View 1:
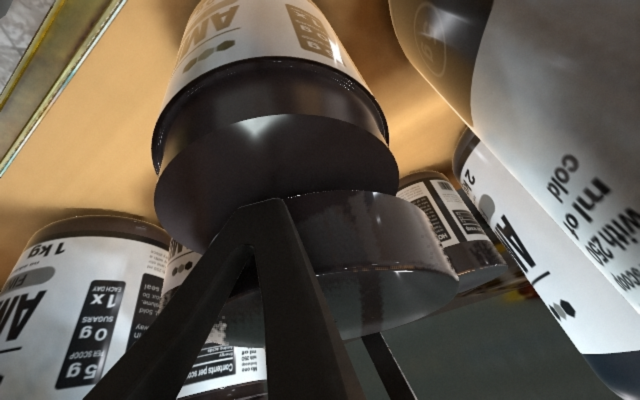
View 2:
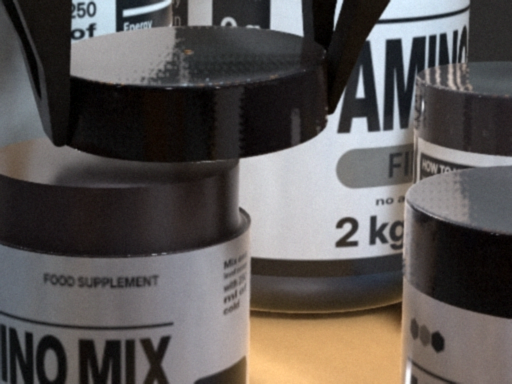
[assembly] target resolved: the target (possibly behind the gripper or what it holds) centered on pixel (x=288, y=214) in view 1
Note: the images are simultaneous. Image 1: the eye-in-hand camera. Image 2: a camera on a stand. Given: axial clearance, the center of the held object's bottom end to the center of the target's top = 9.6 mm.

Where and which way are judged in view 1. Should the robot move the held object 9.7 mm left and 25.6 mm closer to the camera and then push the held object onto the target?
Not yet. Swing the held object's tail end 4° right and 2° farther from the camera, pivoting on its leading end. Then make that move, and push it straight on.

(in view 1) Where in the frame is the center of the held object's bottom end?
[322, 260]

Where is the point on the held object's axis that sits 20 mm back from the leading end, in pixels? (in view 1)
[330, 309]

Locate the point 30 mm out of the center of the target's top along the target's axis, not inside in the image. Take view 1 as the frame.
[301, 297]

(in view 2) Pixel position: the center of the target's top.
[113, 158]

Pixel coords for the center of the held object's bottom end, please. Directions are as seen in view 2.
[190, 123]

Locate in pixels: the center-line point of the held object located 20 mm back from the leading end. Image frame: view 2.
[188, 65]

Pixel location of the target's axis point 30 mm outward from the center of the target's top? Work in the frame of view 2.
[112, 68]

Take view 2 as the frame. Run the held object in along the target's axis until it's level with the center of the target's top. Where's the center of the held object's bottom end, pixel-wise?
[189, 151]

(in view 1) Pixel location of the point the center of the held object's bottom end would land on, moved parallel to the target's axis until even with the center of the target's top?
[318, 241]

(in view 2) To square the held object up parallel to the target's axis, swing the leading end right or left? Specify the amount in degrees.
Left, 2°

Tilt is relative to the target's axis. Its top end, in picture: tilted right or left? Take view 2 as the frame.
left
